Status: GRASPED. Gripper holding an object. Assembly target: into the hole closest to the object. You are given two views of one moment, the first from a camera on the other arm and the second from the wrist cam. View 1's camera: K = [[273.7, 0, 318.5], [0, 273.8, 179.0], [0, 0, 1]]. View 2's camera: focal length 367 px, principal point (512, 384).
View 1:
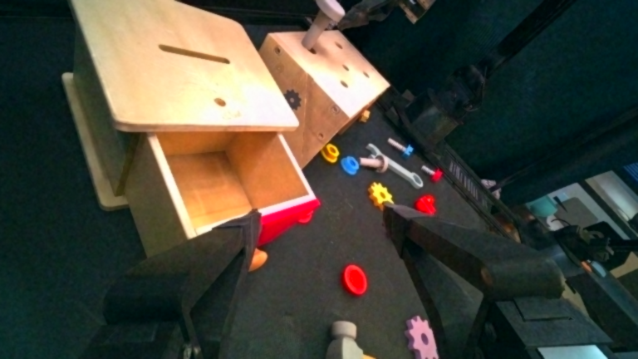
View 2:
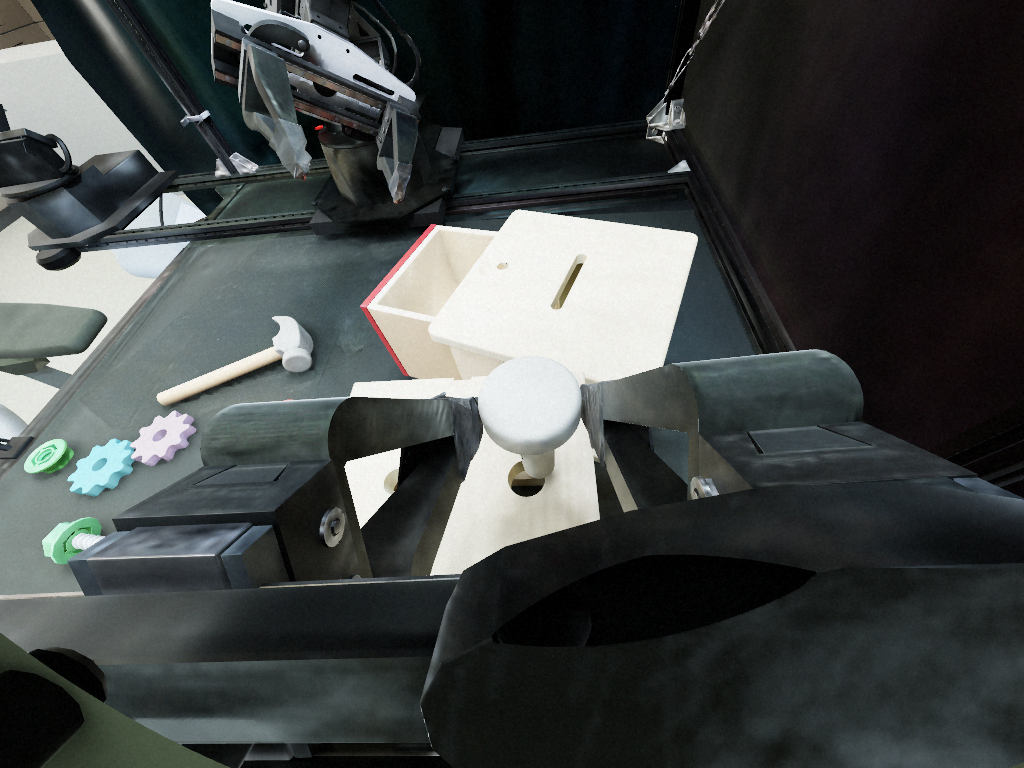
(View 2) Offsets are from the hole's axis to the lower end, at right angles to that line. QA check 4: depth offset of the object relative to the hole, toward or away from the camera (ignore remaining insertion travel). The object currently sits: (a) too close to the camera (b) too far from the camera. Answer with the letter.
b
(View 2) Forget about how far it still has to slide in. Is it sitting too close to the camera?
No
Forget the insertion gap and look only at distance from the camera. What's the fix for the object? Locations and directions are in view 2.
Move it toward the camera.
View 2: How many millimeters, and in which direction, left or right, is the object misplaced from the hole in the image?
6.6 mm, right
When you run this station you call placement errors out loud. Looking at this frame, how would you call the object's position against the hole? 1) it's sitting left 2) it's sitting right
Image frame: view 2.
2
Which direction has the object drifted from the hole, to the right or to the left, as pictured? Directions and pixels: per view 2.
It has drifted to the right.
